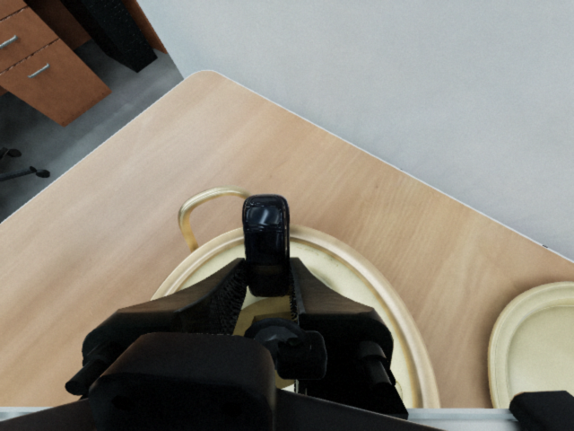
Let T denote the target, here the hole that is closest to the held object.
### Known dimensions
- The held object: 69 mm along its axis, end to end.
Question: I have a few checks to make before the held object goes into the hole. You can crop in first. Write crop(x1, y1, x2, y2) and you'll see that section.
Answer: crop(150, 120, 390, 360)
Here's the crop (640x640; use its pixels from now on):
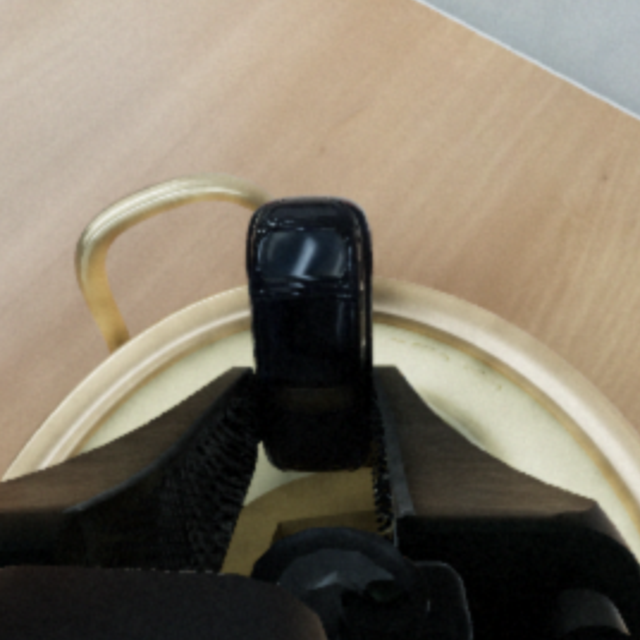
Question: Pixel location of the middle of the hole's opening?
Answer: [327, 533]
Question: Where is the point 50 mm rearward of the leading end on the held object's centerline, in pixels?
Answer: [312, 277]
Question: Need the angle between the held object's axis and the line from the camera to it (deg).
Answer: 52 degrees
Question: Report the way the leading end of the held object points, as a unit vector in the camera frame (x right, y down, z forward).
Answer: [0.01, 0.97, 0.25]
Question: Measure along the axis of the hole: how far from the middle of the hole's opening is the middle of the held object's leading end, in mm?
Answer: 18 mm
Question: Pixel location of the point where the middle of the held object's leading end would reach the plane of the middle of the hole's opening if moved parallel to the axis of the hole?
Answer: [330, 533]
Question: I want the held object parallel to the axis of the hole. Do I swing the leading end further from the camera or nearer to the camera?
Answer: Nearer
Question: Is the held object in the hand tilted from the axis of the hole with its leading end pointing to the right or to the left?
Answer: Left
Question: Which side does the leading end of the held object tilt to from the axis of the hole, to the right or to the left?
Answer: Left
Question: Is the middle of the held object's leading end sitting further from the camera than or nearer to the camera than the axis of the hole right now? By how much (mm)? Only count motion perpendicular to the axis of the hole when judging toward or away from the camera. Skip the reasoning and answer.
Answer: 0 mm
